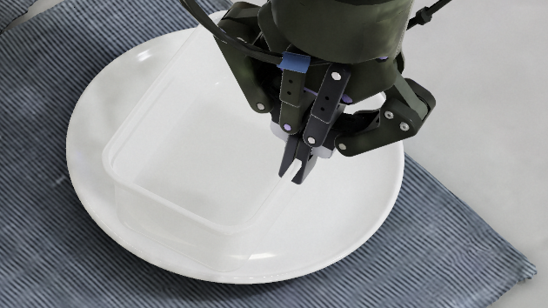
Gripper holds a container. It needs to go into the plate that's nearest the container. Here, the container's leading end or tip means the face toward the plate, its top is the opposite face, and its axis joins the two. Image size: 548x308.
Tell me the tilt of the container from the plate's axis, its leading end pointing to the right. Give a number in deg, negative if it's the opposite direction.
-0.1
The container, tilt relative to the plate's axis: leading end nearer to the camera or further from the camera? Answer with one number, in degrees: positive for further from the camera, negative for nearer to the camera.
-1.7
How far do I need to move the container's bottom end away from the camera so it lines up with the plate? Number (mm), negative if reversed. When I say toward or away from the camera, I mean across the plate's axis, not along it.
27
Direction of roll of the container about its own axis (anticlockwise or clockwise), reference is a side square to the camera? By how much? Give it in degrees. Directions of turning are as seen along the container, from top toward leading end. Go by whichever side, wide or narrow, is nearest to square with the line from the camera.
clockwise, 24.3°
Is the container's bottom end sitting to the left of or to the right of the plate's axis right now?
left
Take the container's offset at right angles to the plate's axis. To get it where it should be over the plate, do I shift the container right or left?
right
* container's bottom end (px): (226, 176)
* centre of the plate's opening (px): (235, 150)
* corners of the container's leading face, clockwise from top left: (220, 78), (340, 129), (232, 280), (108, 225)
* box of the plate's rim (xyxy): [73, 33, 395, 276]
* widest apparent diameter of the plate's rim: 322 px
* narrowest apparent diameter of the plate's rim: 241 px
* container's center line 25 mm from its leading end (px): (228, 147)
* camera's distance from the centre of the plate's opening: 187.3 cm
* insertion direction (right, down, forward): [-0.05, 0.68, 0.74]
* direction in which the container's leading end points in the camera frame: [-0.06, 0.70, 0.71]
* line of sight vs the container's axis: 42.3°
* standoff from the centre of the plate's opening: 8 mm
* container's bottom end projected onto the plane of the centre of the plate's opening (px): (225, 185)
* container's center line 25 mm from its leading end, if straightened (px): (228, 148)
